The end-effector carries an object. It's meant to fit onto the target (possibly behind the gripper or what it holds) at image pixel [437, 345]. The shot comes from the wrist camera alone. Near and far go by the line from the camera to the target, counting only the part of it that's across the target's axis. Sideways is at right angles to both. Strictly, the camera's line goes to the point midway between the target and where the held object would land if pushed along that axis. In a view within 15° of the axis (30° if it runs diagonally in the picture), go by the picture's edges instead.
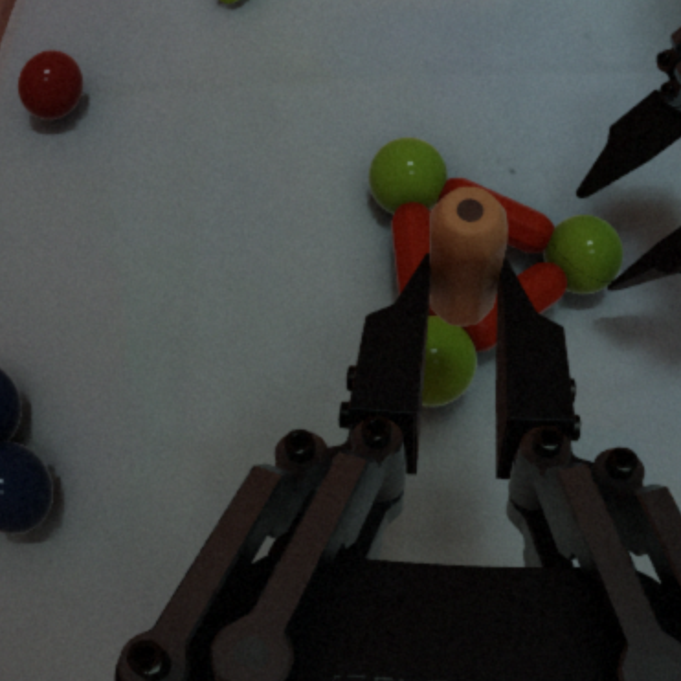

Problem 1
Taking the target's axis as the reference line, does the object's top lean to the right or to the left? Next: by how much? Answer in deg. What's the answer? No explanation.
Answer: 8° left
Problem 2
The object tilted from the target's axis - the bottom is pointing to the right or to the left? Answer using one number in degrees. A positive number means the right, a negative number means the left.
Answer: 8
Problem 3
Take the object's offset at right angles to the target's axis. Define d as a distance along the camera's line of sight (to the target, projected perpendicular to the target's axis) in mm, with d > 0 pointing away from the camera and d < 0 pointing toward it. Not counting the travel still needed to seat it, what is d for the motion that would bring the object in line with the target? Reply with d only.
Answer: 3.0
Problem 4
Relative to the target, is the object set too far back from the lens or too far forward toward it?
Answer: Too far forward toward the lens, 3.0 mm.
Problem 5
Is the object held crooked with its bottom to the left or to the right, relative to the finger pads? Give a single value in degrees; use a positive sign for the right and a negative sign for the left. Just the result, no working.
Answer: 0
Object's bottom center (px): (457, 338)
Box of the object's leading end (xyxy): [412, 297, 502, 381]
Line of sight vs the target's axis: 22°
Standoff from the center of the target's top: 20.2 mm
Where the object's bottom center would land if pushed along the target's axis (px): (447, 358)
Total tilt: 8°
